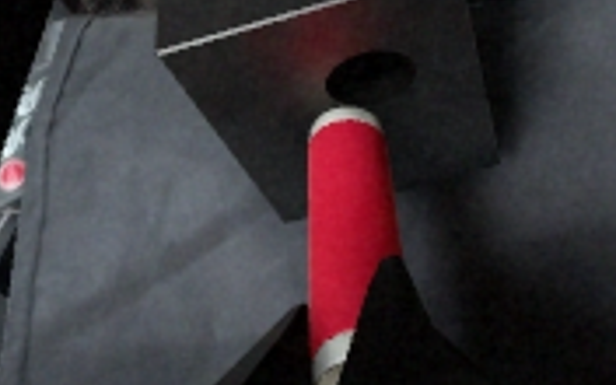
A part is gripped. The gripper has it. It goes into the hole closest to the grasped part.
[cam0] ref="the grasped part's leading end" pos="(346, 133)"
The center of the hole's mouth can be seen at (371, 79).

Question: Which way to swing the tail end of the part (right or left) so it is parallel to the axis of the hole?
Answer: right
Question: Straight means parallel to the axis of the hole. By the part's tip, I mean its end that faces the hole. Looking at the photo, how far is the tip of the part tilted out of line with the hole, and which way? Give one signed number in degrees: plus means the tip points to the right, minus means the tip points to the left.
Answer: 3.9°
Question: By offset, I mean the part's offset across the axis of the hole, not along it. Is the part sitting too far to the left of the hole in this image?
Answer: Yes
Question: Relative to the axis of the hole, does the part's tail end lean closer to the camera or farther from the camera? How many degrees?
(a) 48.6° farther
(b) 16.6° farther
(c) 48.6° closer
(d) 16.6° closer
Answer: d
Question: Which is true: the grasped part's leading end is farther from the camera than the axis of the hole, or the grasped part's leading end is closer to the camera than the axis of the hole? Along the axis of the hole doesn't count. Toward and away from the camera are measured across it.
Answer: farther
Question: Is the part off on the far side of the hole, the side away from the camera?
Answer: Yes
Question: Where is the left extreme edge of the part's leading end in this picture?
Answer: (310, 139)
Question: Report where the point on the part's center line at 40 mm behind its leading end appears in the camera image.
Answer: (358, 289)
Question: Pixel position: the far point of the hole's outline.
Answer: (375, 104)
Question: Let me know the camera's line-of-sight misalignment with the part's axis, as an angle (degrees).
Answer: 43.4°
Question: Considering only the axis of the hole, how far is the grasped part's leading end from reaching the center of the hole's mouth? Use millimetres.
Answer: 5.1 mm
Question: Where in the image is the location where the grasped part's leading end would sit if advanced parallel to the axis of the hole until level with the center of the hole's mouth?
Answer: (342, 114)
